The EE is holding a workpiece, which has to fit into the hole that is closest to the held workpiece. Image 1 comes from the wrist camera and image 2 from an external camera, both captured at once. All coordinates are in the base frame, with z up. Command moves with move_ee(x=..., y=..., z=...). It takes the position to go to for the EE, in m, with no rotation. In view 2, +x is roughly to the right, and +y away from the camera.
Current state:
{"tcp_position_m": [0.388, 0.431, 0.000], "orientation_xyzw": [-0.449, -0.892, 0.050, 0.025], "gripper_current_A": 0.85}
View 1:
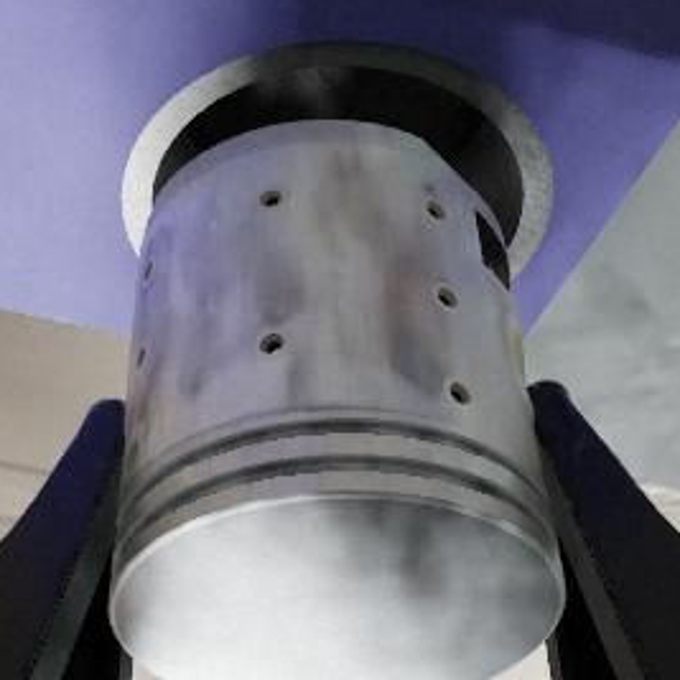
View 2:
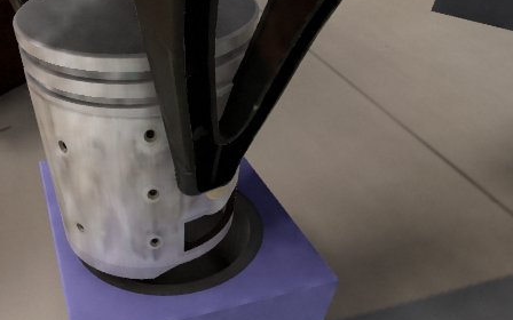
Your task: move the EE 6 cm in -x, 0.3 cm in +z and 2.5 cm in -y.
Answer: move_ee(x=0.328, y=0.406, z=0.003)

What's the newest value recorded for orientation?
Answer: [-0.449, -0.892, 0.050, 0.025]
